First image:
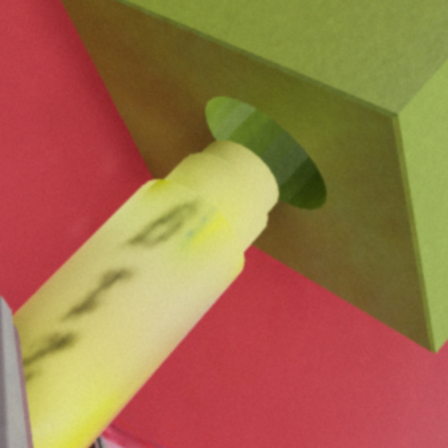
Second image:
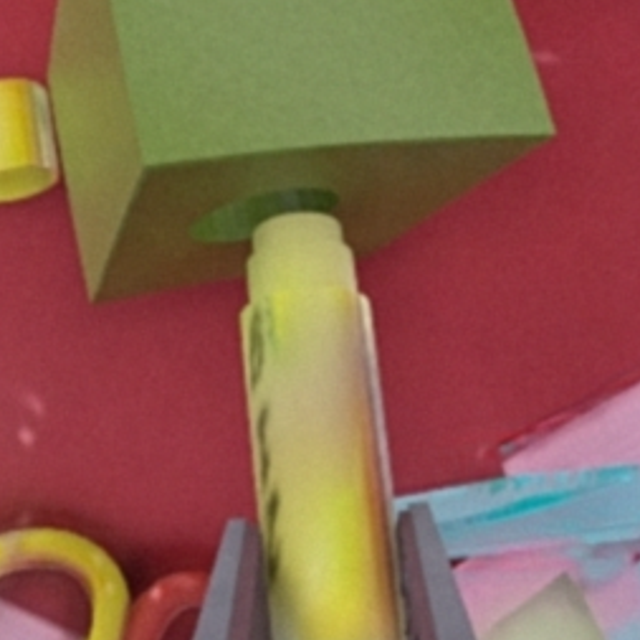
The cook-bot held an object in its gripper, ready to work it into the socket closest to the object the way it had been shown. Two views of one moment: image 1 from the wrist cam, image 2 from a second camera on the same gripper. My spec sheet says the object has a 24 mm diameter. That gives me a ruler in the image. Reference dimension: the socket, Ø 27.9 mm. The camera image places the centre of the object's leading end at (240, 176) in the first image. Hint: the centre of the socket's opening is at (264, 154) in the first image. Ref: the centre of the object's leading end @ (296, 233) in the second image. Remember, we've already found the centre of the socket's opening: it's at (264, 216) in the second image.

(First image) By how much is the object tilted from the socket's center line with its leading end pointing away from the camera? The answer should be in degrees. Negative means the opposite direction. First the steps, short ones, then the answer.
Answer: If it were straight, the object would be seen about 70° from end-on
It's seen about 56° from end-on
Its back end leans 70 - 56 = 14° toward the camera, so its leading end points away from the camera
Final answer: 14
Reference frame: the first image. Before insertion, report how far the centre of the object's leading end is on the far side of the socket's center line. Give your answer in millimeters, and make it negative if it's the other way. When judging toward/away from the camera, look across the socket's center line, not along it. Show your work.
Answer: The first image: leading end at (240, 176), socket at (264, 154)
The second image: leading end at (296, 233), socket at (264, 216)
Let g be the gap along the axis, d the offset away from the first image's camera, and s the offset to the right in the first image
s ≈ -0.4 mm
In the first image it looks 6.0 mm out along the axis: 0.92 g + 0.38 d = 6.0
In the second image it looks 5.3 mm across the axis (right is positive): 0.55 d + 0.84 s = 5.3
Solving: g = 2.3 mm, d = 10.2 mm
Final answer: 10.2
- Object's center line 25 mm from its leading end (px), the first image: (161, 260)
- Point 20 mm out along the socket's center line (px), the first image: (191, 231)
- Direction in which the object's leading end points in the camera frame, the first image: [0.63, -0.64, 0.44]
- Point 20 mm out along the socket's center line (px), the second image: (289, 320)
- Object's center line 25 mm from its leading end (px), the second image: (309, 354)
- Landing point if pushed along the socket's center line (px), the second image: (294, 222)
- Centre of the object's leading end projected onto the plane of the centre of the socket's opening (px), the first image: (248, 168)
